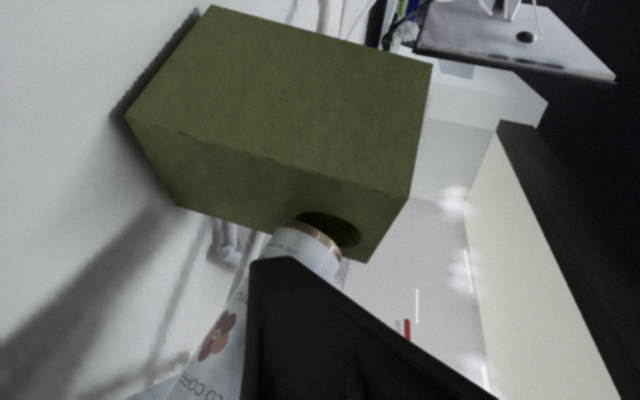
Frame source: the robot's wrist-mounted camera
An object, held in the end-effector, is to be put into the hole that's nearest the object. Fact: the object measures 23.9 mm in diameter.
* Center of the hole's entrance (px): [327, 230]
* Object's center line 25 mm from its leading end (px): [272, 307]
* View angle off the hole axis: 65.1°
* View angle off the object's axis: 67.4°
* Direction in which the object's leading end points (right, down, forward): [0.46, -0.74, 0.49]
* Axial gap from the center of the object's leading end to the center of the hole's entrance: 6 mm
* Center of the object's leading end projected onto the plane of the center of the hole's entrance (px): [317, 224]
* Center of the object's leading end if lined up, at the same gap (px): [322, 246]
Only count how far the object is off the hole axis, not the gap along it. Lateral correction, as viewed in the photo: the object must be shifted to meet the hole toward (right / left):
Right
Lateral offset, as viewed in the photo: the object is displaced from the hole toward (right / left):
Left
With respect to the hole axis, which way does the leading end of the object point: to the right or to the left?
Right
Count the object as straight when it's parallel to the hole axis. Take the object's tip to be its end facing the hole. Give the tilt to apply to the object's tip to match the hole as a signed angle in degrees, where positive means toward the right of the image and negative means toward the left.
-11.7°
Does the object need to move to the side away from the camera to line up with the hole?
Yes
